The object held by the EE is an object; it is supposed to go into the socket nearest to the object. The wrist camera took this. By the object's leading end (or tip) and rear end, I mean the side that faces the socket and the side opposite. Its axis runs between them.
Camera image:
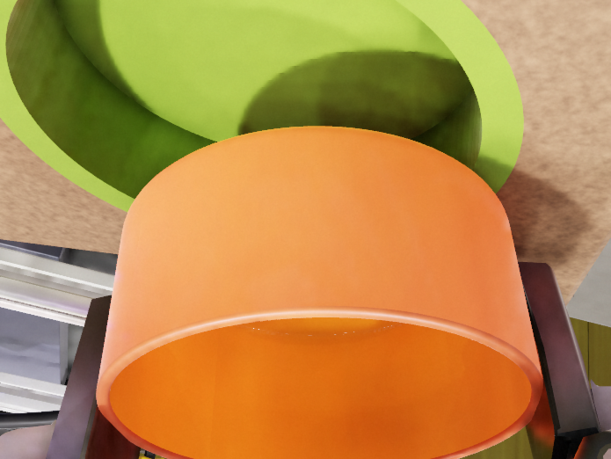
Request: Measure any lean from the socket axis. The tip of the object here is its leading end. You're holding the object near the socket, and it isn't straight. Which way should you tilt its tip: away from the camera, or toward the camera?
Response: toward

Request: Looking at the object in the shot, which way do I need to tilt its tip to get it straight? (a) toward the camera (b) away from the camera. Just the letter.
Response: a

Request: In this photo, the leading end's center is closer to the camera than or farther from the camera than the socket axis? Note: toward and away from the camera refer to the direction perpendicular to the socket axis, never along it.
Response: farther

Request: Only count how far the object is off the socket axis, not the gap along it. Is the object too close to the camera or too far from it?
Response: Too far

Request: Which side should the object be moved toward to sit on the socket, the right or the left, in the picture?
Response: left

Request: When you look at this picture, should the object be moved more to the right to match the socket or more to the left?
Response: left
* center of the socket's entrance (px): [245, 124]
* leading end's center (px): [318, 242]
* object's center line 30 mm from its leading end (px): [320, 394]
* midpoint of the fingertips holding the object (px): [323, 283]
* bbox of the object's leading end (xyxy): [129, 119, 504, 326]
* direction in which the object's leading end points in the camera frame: [-0.02, -0.85, 0.52]
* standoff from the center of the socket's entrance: 6.2 mm
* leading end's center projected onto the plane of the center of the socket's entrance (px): [323, 214]
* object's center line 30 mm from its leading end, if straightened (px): [293, 397]
